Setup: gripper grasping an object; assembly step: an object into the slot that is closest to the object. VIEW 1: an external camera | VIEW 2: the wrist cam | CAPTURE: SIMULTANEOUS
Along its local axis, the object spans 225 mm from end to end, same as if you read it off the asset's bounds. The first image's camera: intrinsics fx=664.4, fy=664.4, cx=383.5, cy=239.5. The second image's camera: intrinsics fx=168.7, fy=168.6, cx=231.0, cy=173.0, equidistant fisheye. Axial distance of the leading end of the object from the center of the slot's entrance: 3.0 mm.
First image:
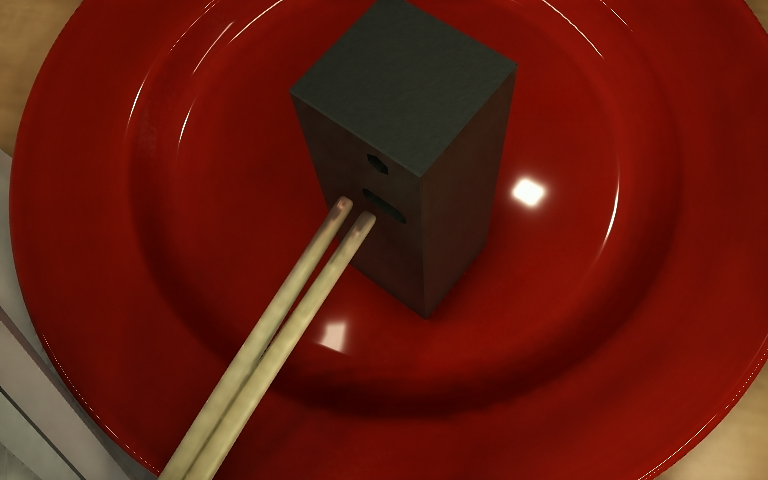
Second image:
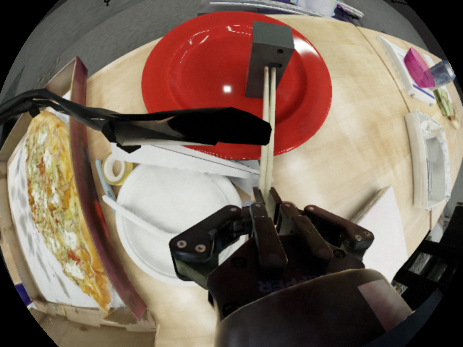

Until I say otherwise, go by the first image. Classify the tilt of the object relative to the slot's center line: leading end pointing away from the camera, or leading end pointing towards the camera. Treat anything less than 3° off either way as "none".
towards
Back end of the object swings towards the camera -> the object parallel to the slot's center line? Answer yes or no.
yes
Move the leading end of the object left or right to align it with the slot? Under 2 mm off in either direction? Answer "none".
right
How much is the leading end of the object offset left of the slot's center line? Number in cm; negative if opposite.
0.44
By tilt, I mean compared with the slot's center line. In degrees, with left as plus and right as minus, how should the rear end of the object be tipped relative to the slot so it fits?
+8°
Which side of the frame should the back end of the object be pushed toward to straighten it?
Left
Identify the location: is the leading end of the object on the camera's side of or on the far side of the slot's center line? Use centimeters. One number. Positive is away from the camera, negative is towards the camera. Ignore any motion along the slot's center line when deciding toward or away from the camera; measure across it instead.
0.28
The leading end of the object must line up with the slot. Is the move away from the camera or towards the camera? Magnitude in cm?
0.28 cm towards
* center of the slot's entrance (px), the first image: (384, 206)
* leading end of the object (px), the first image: (359, 205)
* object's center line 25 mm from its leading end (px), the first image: (302, 294)
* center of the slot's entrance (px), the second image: (275, 65)
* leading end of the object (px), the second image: (269, 67)
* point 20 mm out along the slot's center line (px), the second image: (276, 81)
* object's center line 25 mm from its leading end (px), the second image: (269, 92)
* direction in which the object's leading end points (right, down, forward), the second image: [0.04, -0.97, -0.24]
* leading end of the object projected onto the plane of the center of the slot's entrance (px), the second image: (269, 64)
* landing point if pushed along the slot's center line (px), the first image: (367, 196)
